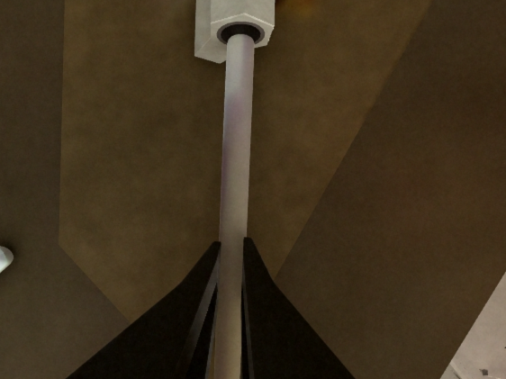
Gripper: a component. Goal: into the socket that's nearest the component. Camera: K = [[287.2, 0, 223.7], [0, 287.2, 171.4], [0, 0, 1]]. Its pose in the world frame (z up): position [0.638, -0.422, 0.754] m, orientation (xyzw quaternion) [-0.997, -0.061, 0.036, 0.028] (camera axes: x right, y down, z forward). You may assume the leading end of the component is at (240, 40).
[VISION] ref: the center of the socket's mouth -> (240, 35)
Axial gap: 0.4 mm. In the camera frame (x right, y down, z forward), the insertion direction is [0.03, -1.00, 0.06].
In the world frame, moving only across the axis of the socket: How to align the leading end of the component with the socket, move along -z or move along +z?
+z
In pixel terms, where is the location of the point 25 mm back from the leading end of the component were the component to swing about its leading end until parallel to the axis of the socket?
(239, 96)
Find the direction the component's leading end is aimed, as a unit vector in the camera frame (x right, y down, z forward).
[0.05, -0.99, 0.14]
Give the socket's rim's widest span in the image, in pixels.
40
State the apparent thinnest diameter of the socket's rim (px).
21
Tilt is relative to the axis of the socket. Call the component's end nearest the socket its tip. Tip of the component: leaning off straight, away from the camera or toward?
Away
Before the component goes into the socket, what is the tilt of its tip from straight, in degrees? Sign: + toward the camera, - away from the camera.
-5°
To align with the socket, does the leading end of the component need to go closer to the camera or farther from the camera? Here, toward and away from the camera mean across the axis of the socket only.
closer
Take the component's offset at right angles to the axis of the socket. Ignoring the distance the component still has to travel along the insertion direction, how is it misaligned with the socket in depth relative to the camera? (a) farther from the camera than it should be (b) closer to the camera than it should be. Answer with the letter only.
a
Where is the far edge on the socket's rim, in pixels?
(240, 45)
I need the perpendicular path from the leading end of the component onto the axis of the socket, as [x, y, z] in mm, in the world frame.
[-0.1, 0.0, 3.3]
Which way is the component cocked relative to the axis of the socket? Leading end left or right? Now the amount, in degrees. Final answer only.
1° right
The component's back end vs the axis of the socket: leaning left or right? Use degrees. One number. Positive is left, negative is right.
+1
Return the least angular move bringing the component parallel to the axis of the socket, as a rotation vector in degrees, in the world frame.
[5, 0, 1]
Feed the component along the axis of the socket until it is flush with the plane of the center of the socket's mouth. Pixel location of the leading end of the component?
(240, 39)
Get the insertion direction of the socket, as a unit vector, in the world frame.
[-0.10, 1.00, 0.00]
